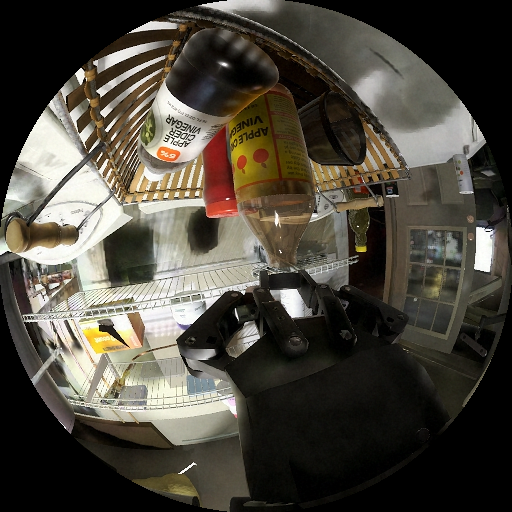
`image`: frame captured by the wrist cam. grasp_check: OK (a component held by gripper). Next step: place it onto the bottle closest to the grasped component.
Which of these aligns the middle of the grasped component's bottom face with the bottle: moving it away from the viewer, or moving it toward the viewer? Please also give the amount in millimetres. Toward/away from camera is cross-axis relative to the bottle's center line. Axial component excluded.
Hard to tell from this view: probably between 0.0 mm and 19.0 mm away. I'd look again from closer, or from another side.
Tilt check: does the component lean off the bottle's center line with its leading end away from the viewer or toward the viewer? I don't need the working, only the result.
away
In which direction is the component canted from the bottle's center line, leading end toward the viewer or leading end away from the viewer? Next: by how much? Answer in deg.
20.3 degrees away
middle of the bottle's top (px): (282, 264)
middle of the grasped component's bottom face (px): (284, 274)
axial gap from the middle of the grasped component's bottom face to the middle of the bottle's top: 8.4 mm
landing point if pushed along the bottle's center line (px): (283, 265)
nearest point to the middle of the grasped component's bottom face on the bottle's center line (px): (283, 273)
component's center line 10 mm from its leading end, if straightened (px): (284, 284)
